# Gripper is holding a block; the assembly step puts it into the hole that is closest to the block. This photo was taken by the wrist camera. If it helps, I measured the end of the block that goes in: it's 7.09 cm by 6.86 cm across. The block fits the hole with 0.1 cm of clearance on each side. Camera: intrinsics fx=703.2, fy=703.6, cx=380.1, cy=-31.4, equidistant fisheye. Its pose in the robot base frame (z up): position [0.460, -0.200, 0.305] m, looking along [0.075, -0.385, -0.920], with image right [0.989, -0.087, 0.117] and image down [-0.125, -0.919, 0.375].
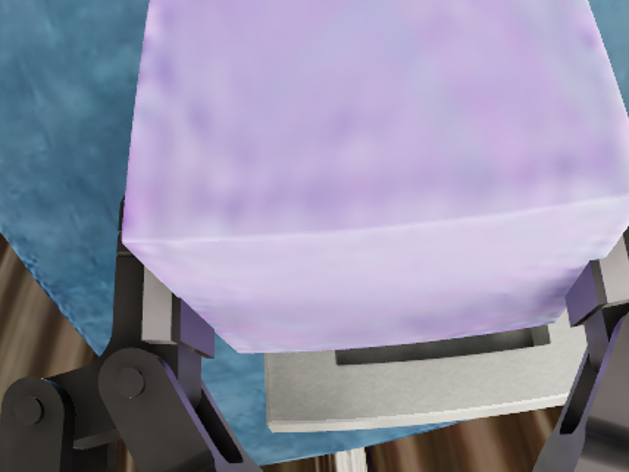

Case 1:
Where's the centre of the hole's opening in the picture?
[434, 261]

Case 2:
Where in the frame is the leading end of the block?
[384, 206]

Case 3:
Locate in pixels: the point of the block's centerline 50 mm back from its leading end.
[372, 98]

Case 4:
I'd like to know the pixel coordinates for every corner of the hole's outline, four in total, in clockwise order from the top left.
[324, 176], [516, 166], [551, 344], [336, 365]

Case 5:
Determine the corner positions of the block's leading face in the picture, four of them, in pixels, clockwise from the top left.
[241, 98], [504, 74], [556, 324], [238, 354]

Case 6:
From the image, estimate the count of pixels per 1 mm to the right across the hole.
2.9

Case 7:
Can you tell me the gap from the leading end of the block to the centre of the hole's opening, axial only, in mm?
79.2 mm

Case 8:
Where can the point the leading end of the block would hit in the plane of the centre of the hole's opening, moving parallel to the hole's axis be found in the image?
[363, 296]

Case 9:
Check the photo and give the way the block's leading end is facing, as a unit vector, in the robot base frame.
[0.02, -0.91, -0.42]

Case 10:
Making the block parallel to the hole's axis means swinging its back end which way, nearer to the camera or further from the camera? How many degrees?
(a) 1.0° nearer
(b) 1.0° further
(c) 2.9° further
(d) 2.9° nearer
c

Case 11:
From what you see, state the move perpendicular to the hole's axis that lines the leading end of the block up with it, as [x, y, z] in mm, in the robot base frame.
[26.1, 1.6, -10.0]

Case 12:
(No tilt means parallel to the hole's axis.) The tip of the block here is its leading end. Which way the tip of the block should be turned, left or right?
It should be turned to the left.

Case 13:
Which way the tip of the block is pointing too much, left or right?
It points too much to the right.

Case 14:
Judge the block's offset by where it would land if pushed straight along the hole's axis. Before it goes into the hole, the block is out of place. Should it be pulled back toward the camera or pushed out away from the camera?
Pushed out

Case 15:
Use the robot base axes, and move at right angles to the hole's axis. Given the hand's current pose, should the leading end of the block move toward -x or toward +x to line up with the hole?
+x

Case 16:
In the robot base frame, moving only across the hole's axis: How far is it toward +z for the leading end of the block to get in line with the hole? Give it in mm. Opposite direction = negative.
-10.0

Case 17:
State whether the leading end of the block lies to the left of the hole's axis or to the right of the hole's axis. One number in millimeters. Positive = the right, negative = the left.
-18.7
